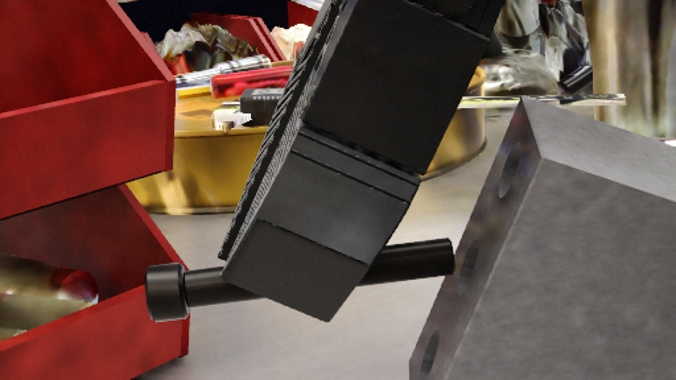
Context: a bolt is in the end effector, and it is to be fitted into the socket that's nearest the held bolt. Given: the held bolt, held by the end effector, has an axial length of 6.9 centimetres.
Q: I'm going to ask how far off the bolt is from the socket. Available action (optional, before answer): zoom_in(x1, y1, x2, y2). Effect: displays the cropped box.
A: zoom_in(340, 150, 500, 310)
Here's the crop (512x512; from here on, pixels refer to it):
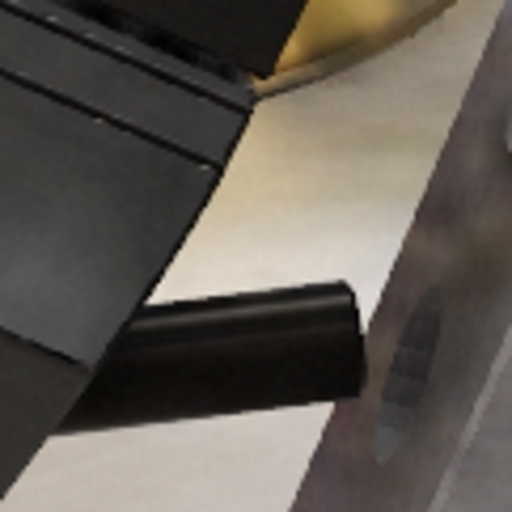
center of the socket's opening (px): (408, 373)
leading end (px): (357, 338)
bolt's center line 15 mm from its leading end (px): (148, 365)
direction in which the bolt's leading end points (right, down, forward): [0.99, -0.12, 0.03]
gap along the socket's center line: 3.5 mm
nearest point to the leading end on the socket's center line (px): (360, 357)
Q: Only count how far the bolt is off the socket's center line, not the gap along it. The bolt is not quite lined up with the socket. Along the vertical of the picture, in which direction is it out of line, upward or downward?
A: Upward
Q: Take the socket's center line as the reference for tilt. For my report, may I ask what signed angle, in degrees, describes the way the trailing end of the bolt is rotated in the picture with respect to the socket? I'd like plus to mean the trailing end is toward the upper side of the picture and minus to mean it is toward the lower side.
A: -25°
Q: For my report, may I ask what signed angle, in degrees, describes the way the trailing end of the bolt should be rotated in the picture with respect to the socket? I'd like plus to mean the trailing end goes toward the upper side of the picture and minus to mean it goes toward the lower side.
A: +25°
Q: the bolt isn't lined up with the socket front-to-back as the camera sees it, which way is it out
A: back, away from the camera
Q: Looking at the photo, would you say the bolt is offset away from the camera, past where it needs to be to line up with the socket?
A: Yes
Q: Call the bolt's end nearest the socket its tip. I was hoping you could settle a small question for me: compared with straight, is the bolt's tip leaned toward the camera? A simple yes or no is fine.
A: Yes
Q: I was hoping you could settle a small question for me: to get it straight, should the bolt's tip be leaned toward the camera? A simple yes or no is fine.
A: No
